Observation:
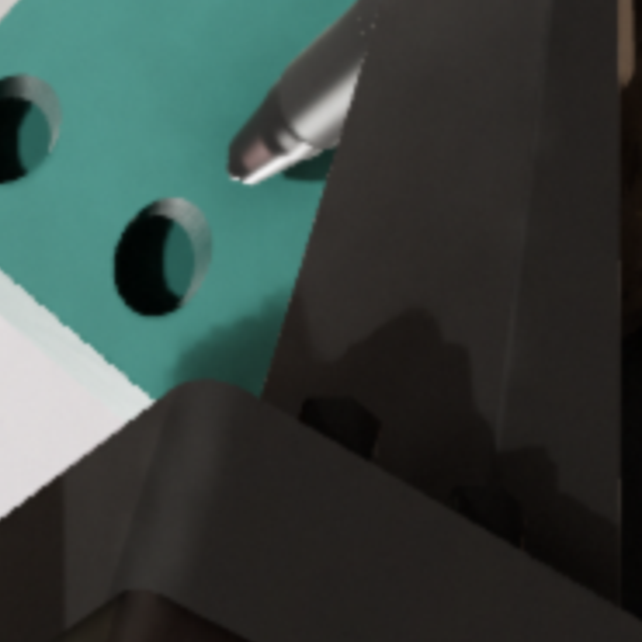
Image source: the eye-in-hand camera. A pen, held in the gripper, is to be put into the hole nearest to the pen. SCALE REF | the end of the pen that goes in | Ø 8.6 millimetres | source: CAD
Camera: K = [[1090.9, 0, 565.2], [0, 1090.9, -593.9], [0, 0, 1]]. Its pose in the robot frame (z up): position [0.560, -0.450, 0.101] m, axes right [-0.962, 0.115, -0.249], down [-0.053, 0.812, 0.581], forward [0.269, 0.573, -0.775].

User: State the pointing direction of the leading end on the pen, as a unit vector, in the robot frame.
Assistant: [0.69, 0.64, 0.35]
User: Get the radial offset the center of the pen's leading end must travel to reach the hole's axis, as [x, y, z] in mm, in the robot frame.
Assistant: [1.7, -1.1, 7.6]
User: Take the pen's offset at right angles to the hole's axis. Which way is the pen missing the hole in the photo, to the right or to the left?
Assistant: It's missing it to the right.
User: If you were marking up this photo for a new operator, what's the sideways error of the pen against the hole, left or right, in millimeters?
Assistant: Right, 4.0 mm
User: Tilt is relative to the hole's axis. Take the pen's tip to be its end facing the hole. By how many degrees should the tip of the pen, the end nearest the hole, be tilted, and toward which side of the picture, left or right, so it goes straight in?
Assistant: 19° to the right
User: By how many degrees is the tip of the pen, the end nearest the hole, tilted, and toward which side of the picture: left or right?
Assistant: 19° to the left
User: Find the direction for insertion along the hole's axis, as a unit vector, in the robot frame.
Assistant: [0.53, 0.85, 0.00]
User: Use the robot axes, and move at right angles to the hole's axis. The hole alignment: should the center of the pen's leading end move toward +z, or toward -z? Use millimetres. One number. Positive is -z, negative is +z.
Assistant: -7.6
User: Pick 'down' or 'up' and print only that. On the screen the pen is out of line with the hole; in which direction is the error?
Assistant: up
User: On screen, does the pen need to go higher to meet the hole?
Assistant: No
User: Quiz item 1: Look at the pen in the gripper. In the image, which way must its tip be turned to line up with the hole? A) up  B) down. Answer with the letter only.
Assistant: A
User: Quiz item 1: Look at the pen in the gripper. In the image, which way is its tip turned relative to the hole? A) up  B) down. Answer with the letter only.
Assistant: B
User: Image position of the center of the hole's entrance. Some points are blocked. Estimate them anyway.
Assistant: (163, 255)
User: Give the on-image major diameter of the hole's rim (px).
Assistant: 123 px
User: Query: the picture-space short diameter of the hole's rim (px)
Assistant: 94 px
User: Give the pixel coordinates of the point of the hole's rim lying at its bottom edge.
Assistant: (150, 316)
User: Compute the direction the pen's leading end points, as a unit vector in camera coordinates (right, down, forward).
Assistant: [-0.67, 0.69, 0.28]
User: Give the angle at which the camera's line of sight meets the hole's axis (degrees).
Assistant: 11°
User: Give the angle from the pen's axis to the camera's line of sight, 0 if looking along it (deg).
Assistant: 40°
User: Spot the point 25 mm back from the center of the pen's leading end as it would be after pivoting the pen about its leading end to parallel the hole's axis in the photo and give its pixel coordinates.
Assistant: (280, 122)
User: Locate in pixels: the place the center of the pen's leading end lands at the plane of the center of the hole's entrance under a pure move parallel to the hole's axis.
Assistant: (207, 195)
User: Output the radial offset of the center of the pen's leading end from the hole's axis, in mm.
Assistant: 7.8 mm
